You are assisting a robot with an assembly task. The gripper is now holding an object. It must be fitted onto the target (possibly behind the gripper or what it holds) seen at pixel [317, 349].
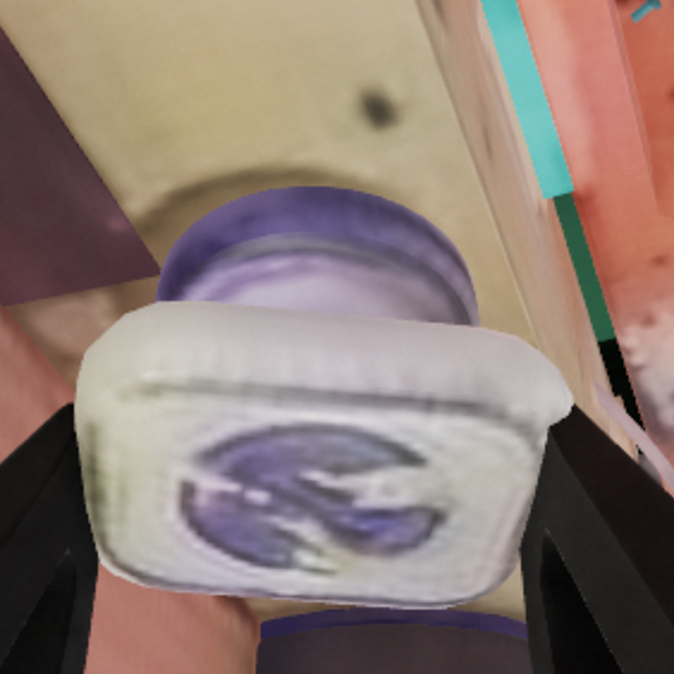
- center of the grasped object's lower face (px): (316, 424)
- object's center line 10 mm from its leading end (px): (314, 506)
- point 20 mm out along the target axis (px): (316, 514)

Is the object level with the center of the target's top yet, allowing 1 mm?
no
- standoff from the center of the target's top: 0.71 cm
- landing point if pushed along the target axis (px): (316, 370)

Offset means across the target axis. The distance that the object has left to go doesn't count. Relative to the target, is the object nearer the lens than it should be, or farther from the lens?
Farther

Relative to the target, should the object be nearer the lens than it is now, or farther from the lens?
Nearer

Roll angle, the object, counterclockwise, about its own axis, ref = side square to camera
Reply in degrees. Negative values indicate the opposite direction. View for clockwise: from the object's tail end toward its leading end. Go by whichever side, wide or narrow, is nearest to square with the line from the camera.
-6.5

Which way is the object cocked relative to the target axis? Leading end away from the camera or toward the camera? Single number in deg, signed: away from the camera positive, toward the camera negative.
+1.5

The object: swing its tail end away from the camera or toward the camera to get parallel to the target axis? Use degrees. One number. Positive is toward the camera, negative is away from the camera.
-1.5

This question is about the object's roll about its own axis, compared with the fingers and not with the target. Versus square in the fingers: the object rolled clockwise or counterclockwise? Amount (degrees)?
7.0 degrees clockwise
